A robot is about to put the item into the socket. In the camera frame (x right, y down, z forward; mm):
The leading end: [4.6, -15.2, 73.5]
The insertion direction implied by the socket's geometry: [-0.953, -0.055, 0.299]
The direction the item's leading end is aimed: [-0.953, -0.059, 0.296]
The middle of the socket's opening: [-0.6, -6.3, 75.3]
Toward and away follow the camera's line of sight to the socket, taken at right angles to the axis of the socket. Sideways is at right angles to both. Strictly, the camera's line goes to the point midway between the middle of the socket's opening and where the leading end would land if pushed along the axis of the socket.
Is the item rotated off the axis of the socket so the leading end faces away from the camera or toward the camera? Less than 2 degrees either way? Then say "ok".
ok
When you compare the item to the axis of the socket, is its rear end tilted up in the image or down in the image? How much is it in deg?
0 degrees
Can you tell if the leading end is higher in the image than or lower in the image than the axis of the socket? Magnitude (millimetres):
Higher, 9.1 mm
